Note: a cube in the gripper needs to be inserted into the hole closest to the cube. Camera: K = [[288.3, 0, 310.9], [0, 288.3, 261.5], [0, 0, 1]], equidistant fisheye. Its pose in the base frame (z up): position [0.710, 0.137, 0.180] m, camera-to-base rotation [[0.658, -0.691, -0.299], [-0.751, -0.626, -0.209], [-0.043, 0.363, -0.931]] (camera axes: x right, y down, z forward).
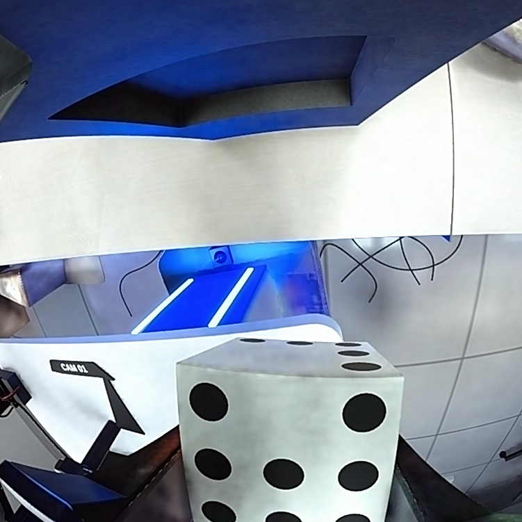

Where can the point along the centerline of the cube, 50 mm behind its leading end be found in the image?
x=292, y=476
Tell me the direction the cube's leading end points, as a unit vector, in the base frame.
[0.67, 0.57, -0.48]
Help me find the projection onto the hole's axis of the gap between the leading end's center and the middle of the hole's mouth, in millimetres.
77.7 mm
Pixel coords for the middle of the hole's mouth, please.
x=235, y=96
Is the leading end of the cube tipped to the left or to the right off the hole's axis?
Right
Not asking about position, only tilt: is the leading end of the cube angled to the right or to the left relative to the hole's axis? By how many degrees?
Right, 10.4°
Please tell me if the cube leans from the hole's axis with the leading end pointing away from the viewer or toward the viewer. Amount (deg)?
Away, 27.3°
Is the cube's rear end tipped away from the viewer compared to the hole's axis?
No
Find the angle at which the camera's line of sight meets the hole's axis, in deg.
76.9°
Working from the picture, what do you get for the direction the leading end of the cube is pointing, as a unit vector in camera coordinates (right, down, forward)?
[0.03, -0.99, 0.13]
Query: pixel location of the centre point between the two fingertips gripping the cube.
x=295, y=423
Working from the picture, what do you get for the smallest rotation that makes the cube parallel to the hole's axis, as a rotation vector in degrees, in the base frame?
[20, -20, 4]
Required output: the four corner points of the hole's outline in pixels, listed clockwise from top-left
x=44, y=120, x=399, y=37, x=351, y=106, x=179, y=128
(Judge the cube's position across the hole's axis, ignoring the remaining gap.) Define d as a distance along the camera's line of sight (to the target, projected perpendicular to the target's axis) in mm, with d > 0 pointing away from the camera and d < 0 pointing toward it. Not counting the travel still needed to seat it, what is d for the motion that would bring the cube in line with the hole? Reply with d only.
-2.2
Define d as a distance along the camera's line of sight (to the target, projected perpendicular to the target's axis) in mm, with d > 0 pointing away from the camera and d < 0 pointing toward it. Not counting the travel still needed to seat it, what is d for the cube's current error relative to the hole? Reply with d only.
2.2
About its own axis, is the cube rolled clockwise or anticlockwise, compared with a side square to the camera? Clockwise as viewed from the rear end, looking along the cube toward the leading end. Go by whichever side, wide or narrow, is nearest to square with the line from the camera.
Anticlockwise
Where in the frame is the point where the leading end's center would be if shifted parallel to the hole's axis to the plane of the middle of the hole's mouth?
x=268, y=95
